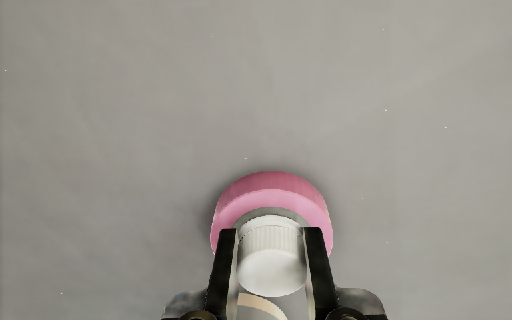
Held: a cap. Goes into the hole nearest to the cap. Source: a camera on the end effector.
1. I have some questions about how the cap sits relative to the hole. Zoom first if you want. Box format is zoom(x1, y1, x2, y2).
zoom(180, 140, 360, 320)
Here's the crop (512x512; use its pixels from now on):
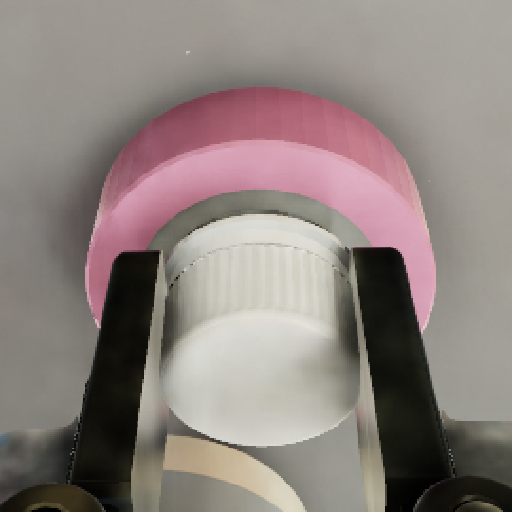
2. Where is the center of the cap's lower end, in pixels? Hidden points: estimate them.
[259, 286]
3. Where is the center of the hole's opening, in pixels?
[259, 291]
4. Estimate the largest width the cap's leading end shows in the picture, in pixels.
204 px
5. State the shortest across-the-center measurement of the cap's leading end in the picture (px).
140 px
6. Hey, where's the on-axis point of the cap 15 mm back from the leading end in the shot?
[262, 378]
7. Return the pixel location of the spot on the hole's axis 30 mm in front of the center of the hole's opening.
[261, 454]
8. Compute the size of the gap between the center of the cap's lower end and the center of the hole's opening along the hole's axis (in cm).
1.0 cm
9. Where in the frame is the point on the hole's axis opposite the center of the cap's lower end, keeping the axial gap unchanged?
[260, 337]
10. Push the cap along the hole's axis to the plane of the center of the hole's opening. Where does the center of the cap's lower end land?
[259, 241]
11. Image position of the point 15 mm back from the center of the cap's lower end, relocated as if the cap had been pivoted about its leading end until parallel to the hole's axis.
[260, 366]
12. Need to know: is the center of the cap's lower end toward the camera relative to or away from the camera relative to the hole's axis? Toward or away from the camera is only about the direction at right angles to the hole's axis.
toward
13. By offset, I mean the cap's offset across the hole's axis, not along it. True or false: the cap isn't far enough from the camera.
True
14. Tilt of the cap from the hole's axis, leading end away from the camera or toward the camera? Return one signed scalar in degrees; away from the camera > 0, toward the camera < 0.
-8
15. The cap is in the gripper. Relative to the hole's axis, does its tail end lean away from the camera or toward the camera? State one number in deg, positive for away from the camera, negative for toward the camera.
8
